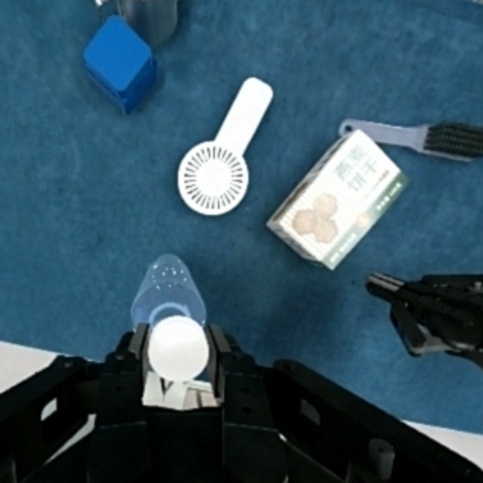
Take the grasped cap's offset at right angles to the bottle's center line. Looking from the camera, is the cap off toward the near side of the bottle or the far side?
Near side

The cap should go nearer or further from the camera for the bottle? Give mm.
Further, 4.5 mm.

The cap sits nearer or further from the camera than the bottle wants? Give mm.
Nearer, 4.5 mm.

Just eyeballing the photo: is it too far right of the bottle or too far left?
It's too far right.
